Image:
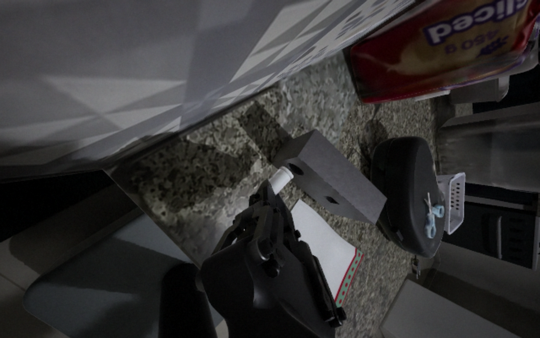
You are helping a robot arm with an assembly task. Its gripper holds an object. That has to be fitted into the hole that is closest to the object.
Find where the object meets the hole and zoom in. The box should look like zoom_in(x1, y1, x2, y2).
zoom_in(240, 120, 340, 220)
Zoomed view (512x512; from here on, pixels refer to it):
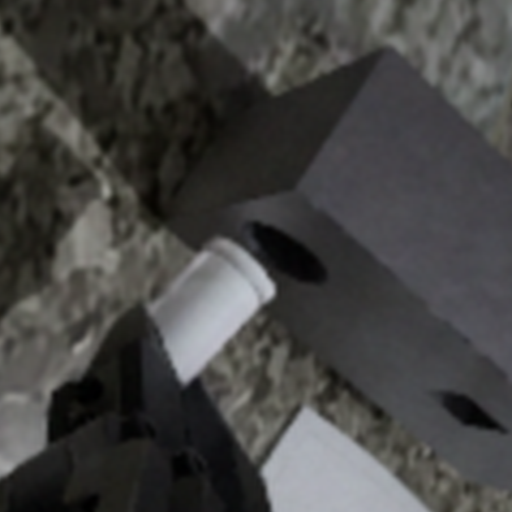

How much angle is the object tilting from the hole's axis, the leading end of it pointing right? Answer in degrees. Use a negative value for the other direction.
10

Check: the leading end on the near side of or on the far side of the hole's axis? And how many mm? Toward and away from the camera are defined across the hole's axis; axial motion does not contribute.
Unclear from this view: probably between 10 mm to the near side and 2 mm to the far side. A closer look or another angle would help.

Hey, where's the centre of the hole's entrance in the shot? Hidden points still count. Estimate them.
(282, 253)

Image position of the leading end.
(243, 264)

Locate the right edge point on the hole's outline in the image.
(326, 281)

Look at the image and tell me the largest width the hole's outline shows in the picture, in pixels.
104 px

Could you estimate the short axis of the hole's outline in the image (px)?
35 px

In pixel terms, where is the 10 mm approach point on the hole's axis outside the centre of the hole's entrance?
(258, 289)

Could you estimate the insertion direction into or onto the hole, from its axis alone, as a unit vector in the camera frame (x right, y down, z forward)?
[0.56, -0.79, 0.26]

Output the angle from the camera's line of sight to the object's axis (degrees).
75 deg

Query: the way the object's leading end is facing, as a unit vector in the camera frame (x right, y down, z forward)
[0.69, -0.70, 0.20]

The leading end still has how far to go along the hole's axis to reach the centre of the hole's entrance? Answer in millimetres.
8 mm

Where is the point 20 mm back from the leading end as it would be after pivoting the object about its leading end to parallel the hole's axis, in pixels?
(194, 339)

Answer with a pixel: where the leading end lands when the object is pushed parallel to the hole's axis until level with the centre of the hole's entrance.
(262, 236)
